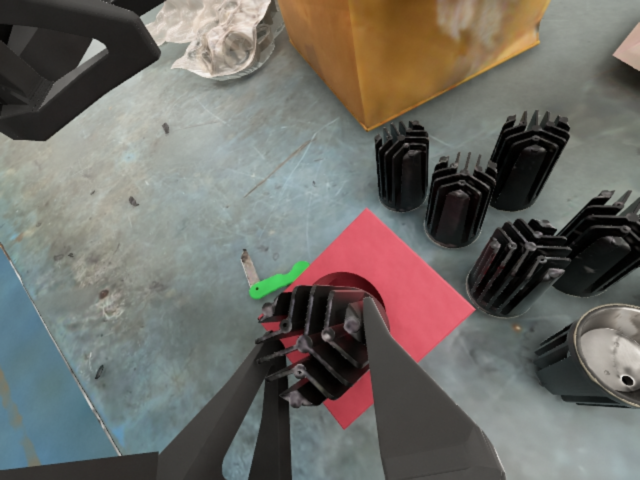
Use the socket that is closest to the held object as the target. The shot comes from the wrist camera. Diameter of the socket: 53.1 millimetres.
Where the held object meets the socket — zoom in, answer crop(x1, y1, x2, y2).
crop(190, 240, 420, 470)
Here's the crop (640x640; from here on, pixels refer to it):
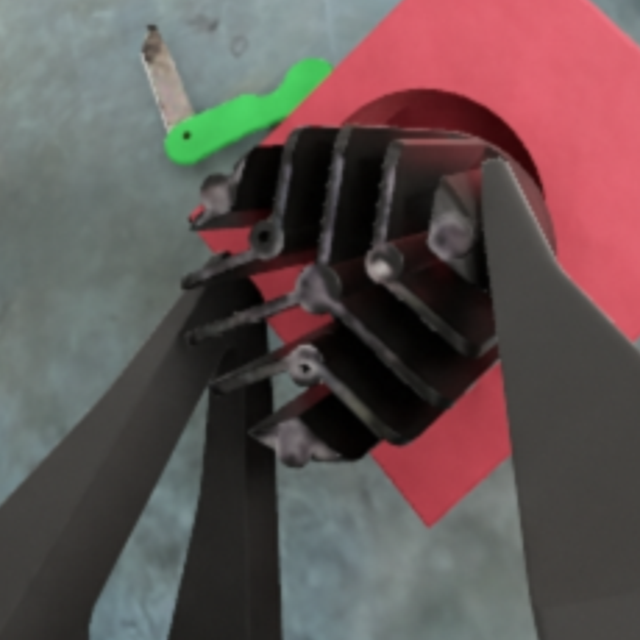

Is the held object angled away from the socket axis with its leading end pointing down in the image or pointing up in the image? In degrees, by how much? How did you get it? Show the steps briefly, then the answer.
Leading end at [439, 246]
50 mm back along its center line: [371, 270]
If it were straight, that would be at [375, 289]
The difference has a component of 18.9 px up in the image
At about 6.52 px/mm, that's 18.9 / 6.52 = 2.9 mm
Its tail end leans asin(2.9 / 50) = 3° that way, so its leading end points down in the image
So: Down, 3 deg

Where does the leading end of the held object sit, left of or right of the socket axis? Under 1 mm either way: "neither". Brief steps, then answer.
Leading end at [439, 246], socket at [422, 210]
Gap along the axis ≈ 1.7 mm
Pushed straight in, it lands at [441, 245]
Its miss has a component of 17.8 px right
Scale that way ≈ 4.52 px/mm
Offset = 17.8 / 4.52 = 3.9 mm
So: Right

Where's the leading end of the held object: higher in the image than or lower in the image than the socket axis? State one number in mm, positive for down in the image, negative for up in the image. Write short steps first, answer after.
Leading end at [439, 246], socket at [422, 210]
Gap along the axis ≈ 1.7 mm
Pushed straight in, it lands at [441, 245]
Its miss has a component of 34.5 px down in the image
Scale that way ≈ 4.73 px/mm
Offset = 34.5 / 4.73 = 7.3 mm
So: 7.3
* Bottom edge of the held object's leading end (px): [439, 369]
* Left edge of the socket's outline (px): [308, 207]
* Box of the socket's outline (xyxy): [308, 88, 546, 338]
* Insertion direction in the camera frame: [0.29, 0.14, 0.95]
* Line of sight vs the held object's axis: 13 deg
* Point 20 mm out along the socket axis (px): [400, 220]
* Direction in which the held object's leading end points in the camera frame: [0.30, 0.20, 0.93]
